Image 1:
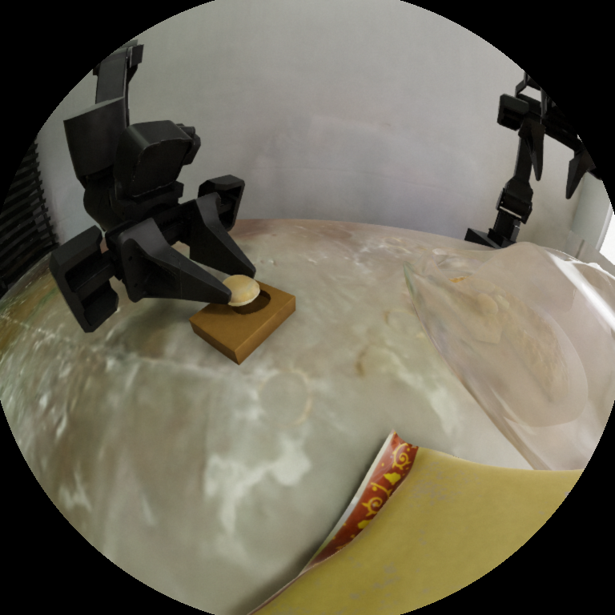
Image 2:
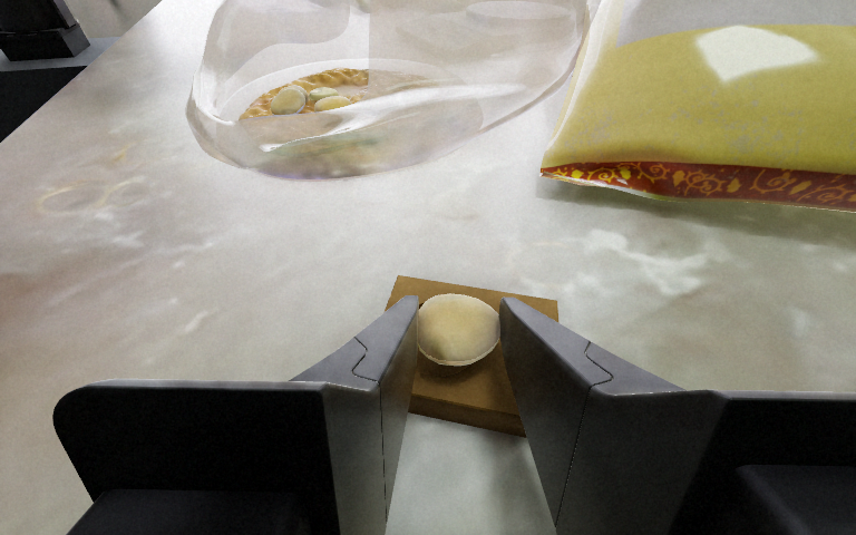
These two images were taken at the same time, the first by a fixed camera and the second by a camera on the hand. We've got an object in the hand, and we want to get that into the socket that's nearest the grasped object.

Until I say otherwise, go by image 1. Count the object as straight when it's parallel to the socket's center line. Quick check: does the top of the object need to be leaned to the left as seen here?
Yes.

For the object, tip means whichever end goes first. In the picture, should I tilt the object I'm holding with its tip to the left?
No

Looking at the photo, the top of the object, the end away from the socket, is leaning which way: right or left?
right

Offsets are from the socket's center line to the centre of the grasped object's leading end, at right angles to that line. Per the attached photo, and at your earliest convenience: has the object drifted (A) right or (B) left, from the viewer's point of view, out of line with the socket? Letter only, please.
B

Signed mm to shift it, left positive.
-6.1 mm

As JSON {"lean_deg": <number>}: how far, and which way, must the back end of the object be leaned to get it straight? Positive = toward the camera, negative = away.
{"lean_deg": -5}

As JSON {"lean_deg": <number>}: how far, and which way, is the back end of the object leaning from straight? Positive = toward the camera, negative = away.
{"lean_deg": 5}

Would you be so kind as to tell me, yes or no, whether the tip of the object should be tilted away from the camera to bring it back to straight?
No
